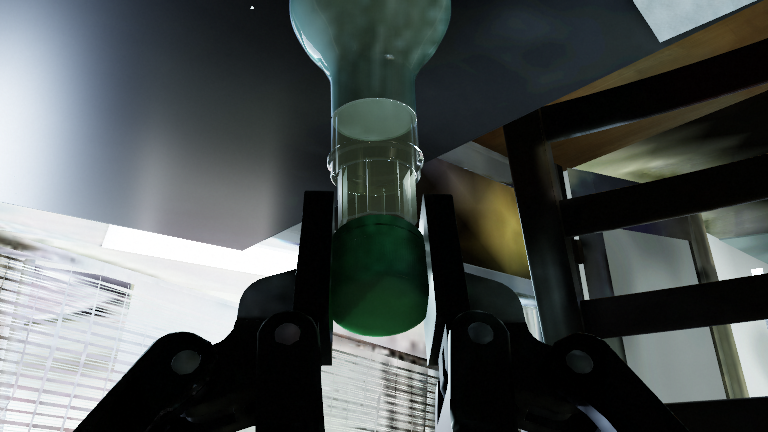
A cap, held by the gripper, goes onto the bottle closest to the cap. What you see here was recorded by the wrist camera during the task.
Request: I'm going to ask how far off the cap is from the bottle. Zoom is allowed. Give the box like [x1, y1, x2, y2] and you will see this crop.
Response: [290, 210, 450, 370]
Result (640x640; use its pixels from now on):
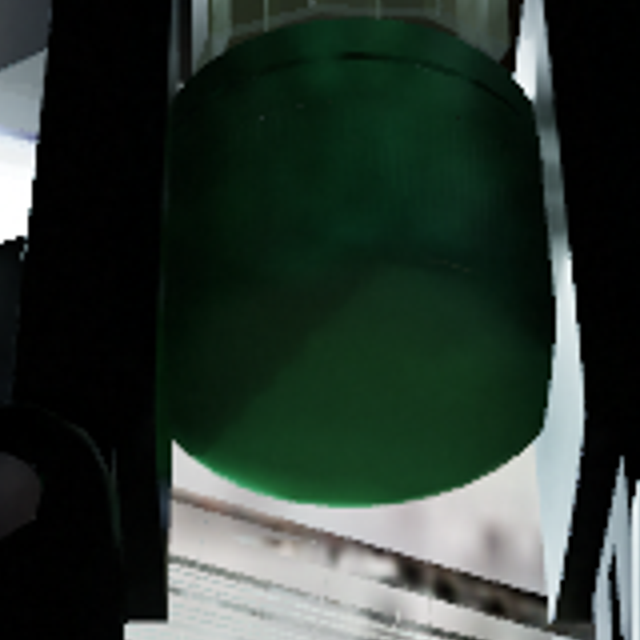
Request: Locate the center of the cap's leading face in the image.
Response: (349, 160)
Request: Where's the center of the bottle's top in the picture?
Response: (349, 62)
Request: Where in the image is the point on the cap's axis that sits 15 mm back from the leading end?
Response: (356, 342)
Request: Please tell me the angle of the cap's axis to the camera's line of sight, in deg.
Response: 46°
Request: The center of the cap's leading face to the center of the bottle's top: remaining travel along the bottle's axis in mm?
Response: 6 mm
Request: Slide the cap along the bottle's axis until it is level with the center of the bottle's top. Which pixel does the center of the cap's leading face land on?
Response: (347, 65)
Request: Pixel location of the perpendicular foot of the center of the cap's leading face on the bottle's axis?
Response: (352, 157)
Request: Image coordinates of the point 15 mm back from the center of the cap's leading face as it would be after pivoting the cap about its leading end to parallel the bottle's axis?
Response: (356, 392)
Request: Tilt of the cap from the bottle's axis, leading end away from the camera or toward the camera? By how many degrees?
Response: Away, 26°
